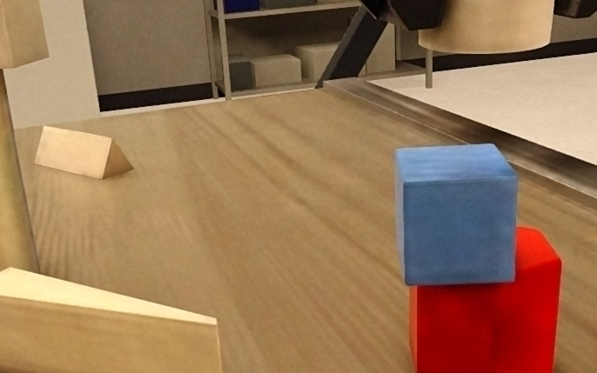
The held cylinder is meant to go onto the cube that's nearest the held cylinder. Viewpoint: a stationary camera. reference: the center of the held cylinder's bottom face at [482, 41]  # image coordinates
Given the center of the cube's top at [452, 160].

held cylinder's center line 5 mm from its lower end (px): [483, 19]
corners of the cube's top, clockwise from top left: [392, 147], [495, 142], [522, 175], [403, 180]
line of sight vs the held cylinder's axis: 80 deg
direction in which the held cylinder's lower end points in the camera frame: [0.06, 0.92, 0.38]
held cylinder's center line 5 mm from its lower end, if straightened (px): [482, 19]
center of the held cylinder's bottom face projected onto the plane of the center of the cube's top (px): [478, 173]

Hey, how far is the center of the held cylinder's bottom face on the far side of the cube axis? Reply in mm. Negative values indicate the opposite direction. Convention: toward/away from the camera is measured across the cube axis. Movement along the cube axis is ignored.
-11

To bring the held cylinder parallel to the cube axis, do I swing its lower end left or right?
right

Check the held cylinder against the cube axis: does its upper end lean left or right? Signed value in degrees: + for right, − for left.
2

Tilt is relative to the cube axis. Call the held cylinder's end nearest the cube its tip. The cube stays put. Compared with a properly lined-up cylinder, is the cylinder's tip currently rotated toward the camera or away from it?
The tip is rotated 2° away from the camera.

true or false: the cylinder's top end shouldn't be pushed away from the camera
false
